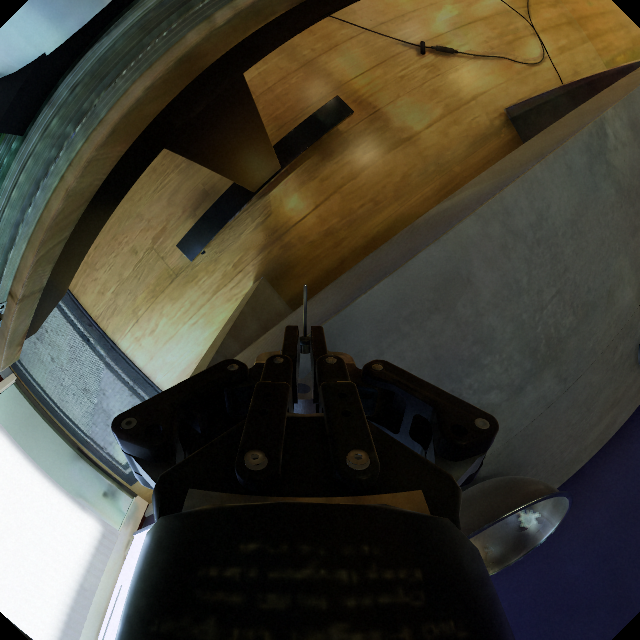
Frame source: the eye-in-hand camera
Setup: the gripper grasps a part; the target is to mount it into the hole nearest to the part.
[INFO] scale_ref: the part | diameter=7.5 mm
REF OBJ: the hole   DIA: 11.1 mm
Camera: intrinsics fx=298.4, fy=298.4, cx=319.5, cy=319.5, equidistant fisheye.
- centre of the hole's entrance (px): [301, 388]
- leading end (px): [304, 351]
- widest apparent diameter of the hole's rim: 19 px
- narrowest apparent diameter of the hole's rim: 10 px
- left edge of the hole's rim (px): [291, 386]
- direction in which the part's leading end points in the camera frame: [-0.03, 0.94, 0.35]
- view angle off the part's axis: 64°
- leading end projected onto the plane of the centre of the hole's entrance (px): [300, 385]
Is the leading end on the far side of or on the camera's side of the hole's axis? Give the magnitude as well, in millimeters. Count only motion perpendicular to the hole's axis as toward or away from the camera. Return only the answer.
far side, 3 mm
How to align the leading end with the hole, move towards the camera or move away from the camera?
towards
